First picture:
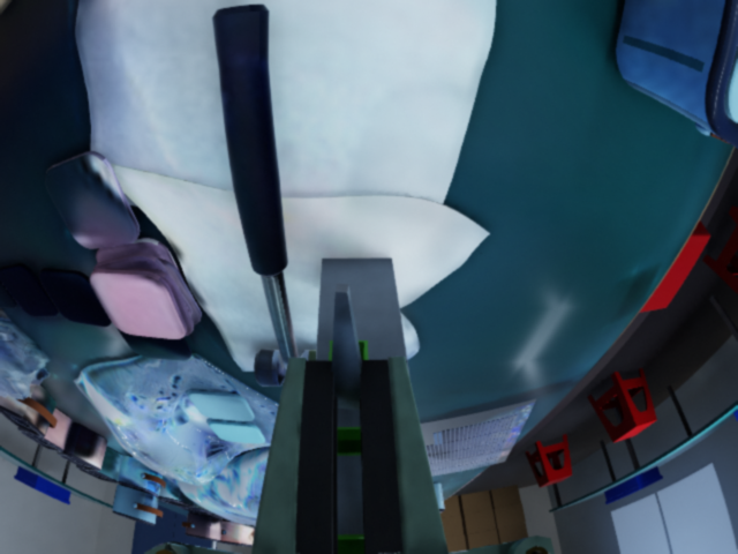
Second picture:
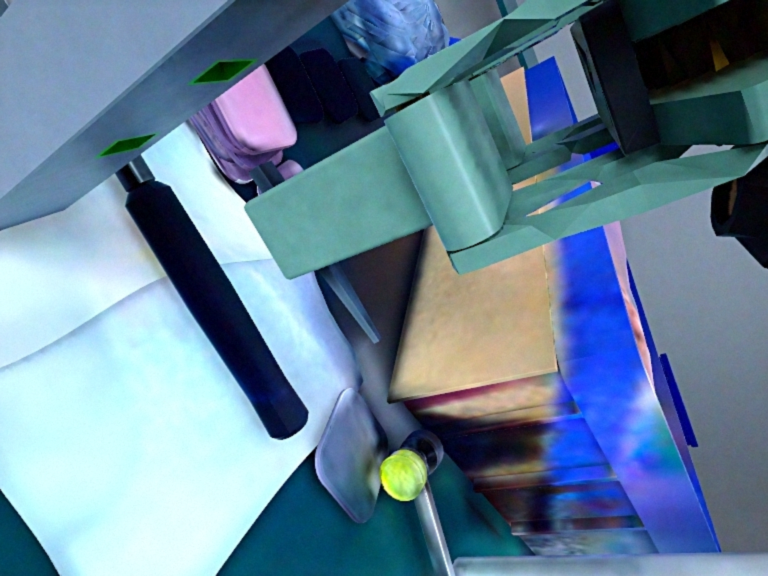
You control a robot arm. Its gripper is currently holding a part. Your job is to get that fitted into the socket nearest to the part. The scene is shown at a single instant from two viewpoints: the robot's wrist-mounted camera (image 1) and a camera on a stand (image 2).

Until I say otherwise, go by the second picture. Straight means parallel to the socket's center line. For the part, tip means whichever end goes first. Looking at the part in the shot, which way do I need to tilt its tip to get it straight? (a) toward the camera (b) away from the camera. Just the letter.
a
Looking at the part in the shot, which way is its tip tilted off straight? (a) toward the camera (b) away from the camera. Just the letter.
b
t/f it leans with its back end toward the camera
true
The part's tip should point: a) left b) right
b
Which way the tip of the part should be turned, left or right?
It should be turned to the right.
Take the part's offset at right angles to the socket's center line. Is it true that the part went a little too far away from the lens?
Yes
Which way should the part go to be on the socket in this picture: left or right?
right
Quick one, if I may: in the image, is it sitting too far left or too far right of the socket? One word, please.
left
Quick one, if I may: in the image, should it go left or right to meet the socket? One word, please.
right
